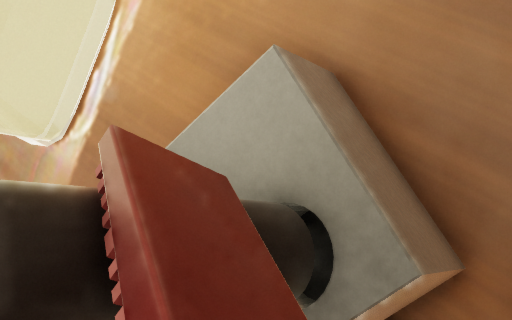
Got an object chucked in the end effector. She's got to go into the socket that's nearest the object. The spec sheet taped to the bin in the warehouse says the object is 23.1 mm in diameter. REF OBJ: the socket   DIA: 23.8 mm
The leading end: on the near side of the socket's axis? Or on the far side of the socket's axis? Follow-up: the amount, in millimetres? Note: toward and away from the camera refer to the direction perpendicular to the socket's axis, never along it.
2.2 mm to the far side
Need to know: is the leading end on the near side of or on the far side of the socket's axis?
Far side
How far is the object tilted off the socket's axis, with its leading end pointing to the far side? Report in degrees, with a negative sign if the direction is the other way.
+1
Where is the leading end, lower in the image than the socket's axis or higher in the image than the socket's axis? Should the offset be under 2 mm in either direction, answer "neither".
neither
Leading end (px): (271, 254)
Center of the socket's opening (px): (285, 256)
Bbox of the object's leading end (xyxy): [229, 202, 317, 307]
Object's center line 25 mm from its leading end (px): (200, 258)
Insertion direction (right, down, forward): [0.56, 0.11, 0.82]
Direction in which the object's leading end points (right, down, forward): [0.55, 0.10, 0.83]
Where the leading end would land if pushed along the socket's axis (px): (276, 254)
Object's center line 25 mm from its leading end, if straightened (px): (198, 257)
